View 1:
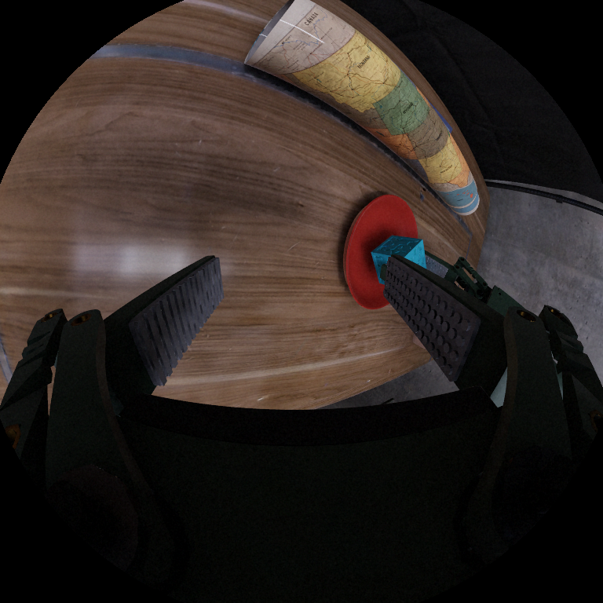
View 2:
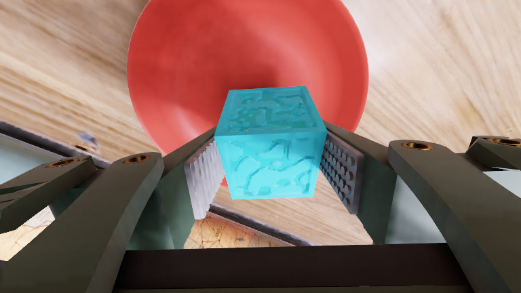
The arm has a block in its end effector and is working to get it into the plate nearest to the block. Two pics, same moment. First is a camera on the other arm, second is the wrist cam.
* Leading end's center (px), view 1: [385, 258]
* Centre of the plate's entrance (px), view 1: [389, 254]
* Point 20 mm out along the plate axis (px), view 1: [400, 257]
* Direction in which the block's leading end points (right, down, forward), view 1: [-0.52, -0.29, 0.80]
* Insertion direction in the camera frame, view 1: [-0.54, -0.35, 0.77]
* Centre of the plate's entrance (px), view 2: [249, 117]
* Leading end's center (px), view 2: [268, 120]
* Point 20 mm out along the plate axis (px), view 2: [248, 131]
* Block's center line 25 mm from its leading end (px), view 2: [269, 141]
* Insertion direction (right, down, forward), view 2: [-0.01, -0.60, 0.80]
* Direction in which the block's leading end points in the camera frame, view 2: [0.01, -0.65, 0.76]
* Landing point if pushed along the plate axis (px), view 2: [268, 117]
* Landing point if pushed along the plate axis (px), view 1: [383, 258]
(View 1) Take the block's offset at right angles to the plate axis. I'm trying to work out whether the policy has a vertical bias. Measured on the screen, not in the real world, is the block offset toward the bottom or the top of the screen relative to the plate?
Bottom
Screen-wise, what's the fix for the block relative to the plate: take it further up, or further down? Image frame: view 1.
Take it further up on the screen.
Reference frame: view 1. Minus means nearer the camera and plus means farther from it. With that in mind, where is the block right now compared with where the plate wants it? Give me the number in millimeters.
-12 mm
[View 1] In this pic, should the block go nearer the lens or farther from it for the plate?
Farther
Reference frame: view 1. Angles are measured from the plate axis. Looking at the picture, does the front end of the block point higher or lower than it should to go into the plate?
lower
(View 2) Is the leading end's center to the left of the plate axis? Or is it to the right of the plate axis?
Right
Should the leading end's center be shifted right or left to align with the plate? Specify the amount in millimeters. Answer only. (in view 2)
14 mm left
